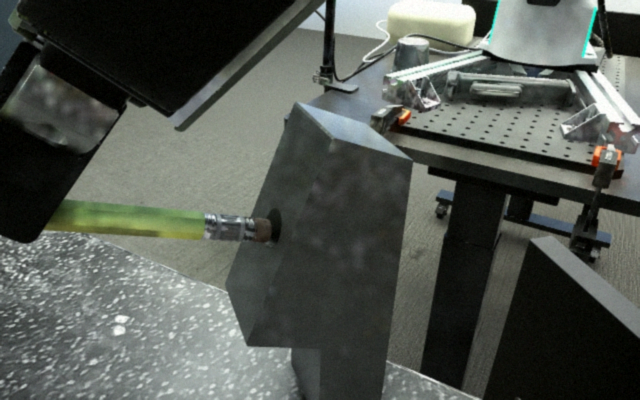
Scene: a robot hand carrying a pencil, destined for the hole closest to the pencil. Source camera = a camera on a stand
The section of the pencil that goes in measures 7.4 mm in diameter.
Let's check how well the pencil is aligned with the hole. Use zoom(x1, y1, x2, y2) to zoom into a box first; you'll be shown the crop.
zoom(160, 160, 310, 310)
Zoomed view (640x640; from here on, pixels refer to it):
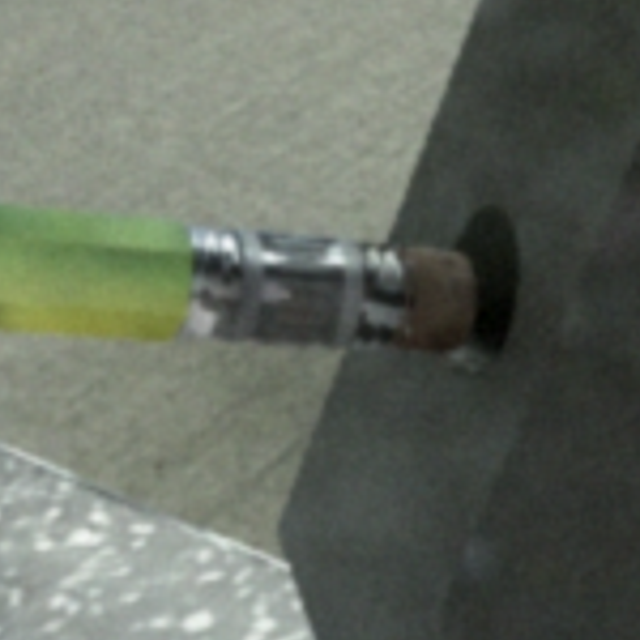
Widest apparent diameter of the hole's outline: 178 px
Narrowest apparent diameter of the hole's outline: 75 px
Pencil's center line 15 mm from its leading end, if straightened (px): [248, 268]
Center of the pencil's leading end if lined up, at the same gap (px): [452, 289]
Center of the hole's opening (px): [478, 293]
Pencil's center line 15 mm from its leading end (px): [244, 286]
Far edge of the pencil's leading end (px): [440, 299]
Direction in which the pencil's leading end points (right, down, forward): [0.87, 0.10, 0.48]
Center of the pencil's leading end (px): [459, 303]
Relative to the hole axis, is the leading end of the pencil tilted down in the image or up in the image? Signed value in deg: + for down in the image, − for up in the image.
-4.5
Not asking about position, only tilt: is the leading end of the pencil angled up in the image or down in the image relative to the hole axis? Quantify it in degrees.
4.5 degrees up
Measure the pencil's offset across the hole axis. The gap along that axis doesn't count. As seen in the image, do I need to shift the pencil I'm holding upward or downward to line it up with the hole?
upward
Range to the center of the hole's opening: 14.6 cm
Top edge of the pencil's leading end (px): [464, 252]
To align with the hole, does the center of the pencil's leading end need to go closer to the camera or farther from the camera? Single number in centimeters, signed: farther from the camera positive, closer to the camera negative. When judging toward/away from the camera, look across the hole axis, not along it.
0.15
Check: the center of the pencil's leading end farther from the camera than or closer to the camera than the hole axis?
Closer
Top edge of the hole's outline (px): [493, 205]
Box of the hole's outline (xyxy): [439, 206, 519, 381]
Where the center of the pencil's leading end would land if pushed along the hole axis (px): [485, 307]
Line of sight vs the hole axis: 65.1 degrees
